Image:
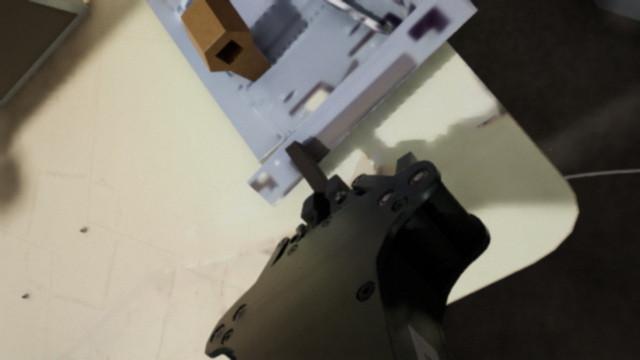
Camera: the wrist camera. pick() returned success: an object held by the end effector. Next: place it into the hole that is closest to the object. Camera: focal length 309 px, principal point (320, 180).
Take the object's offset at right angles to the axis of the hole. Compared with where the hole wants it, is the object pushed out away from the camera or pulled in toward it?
Pushed out

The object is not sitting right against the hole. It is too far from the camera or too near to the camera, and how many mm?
Too far from the camera, by 3.6 mm.

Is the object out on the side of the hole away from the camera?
Yes

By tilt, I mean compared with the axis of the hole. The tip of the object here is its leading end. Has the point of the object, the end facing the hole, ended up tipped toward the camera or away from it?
Away from it
